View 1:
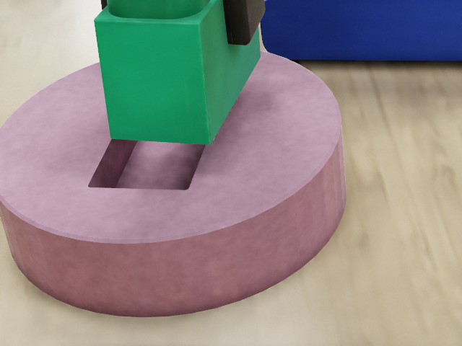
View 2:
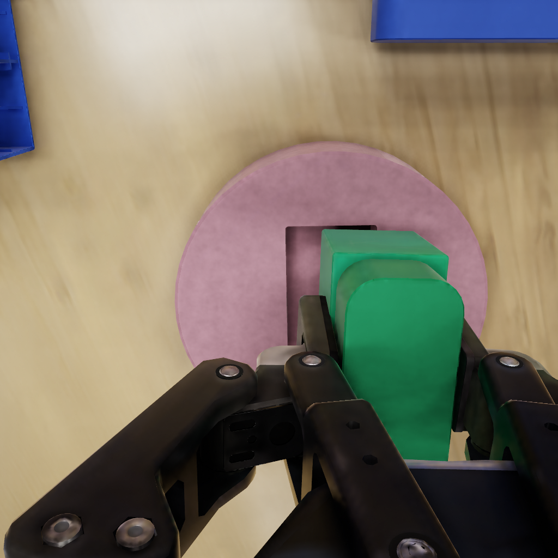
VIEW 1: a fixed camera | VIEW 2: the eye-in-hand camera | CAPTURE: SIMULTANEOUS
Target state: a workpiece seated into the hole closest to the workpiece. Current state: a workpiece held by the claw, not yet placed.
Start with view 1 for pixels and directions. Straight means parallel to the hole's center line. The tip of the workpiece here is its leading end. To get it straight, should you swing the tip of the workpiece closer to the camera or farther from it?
farther
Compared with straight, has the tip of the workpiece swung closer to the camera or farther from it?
closer
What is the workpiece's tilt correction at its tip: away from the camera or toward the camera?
The tip needs 5° away from the camera.
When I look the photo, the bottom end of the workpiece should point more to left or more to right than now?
right
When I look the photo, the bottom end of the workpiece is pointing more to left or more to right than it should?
left
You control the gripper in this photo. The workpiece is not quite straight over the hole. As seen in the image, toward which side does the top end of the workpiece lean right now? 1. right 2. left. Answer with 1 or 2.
1
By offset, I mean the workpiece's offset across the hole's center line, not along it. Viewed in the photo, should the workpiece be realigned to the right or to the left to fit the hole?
Left
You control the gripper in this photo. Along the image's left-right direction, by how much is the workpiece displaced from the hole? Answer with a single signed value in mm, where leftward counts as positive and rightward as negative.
-10.2 mm
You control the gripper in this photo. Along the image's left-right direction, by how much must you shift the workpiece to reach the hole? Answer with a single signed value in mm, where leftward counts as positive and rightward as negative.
+10.2 mm
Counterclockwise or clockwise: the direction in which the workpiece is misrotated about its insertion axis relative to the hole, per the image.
clockwise
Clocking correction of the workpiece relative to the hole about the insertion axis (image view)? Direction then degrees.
CCW 3 deg
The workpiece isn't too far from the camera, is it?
No, it isn't.
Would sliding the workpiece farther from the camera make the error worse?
No
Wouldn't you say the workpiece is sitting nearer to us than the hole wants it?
Yes
